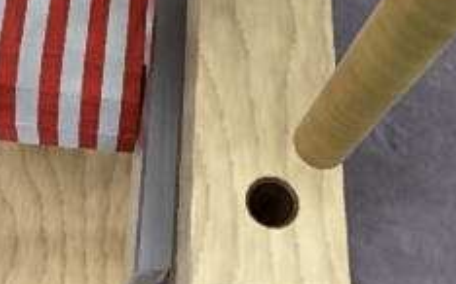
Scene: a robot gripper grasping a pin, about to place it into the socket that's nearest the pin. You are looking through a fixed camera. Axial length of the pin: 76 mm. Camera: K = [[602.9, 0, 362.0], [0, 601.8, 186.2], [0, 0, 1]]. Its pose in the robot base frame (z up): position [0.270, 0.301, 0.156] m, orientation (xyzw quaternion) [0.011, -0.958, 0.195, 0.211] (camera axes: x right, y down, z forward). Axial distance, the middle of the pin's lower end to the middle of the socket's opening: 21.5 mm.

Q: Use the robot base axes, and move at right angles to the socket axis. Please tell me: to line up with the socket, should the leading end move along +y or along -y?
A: -y
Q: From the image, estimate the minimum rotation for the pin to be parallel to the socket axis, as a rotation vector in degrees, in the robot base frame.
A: [0, -1, 0]
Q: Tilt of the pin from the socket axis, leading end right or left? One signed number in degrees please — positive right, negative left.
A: 1
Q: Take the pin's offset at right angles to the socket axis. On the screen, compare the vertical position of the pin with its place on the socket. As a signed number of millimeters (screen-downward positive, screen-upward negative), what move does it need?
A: -2 mm
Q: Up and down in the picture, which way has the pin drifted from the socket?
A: Down
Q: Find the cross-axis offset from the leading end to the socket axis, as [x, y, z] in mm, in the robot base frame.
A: [-1.6, -2.2, 0.0]
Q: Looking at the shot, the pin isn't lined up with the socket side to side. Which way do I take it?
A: Right
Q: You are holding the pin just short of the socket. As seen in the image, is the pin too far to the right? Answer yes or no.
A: No
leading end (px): (316, 149)
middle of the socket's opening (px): (273, 201)
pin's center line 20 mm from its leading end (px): (399, 42)
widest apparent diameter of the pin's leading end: 57 px
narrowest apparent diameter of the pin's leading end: 48 px
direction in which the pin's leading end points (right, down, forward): [-0.39, 0.37, 0.84]
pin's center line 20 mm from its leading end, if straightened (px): (404, 42)
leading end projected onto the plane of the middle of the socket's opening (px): (261, 215)
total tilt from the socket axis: 1°
